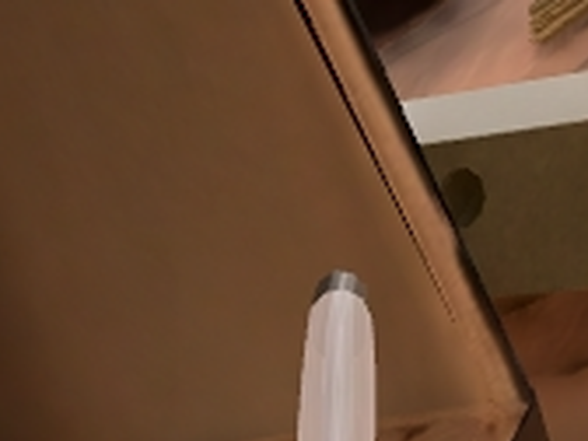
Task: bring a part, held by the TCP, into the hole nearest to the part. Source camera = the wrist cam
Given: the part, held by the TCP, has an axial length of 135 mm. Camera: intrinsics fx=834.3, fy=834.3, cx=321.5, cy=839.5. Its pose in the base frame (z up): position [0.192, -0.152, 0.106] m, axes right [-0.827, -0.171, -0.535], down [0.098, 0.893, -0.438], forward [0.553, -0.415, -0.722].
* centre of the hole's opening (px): (460, 199)
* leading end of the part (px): (340, 299)
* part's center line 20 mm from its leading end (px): (338, 368)
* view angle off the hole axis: 18°
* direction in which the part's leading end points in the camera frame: [0.03, -0.85, 0.53]
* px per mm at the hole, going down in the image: 5.3
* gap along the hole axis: 0.0868 m
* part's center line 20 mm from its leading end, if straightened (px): (302, 352)
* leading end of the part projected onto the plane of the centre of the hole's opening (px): (451, 145)
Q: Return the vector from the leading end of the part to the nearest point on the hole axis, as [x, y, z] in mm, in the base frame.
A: [1.8, 2.3, -9.5]
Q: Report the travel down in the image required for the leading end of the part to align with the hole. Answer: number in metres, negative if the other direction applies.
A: 0.0094
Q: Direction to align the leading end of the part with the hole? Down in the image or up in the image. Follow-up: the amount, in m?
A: 0.0094 m down
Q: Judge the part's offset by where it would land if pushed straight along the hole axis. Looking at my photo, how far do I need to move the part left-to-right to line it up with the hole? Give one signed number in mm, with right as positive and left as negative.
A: +3.4 mm
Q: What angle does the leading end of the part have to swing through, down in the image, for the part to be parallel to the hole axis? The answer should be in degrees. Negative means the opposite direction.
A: 5
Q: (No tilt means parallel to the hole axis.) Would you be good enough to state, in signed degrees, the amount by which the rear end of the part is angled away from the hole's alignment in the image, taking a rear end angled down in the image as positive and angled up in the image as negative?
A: +5°
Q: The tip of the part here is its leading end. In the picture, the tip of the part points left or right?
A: left
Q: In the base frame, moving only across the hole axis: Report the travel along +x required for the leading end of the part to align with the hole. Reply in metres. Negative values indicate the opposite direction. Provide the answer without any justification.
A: 0.0018
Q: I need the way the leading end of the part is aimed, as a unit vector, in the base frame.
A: [0.18, -0.98, -0.02]
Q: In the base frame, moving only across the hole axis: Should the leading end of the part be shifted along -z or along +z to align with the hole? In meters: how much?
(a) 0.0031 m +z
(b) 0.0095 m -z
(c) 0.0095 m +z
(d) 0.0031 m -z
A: b
